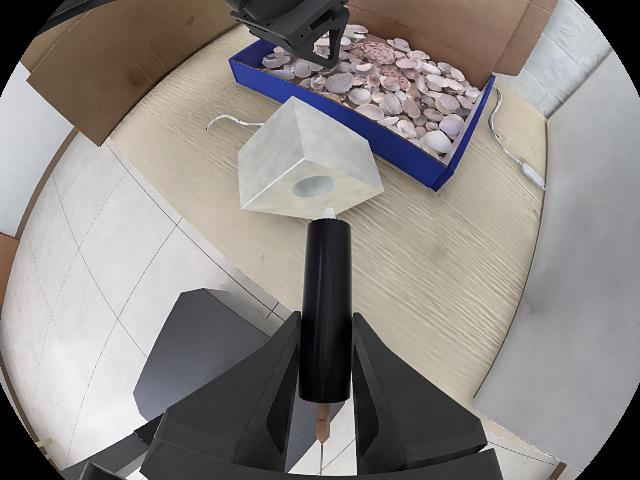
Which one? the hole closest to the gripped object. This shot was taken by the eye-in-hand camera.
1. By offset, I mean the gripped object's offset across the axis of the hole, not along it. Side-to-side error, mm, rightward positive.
5.6 mm

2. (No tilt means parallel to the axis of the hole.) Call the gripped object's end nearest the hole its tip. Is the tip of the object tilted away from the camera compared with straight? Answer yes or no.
yes

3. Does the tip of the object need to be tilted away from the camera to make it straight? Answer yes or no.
no

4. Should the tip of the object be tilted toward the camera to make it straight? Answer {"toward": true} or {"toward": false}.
{"toward": true}

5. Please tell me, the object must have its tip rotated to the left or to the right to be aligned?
To the left.

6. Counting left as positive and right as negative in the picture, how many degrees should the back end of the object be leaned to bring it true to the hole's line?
-12°
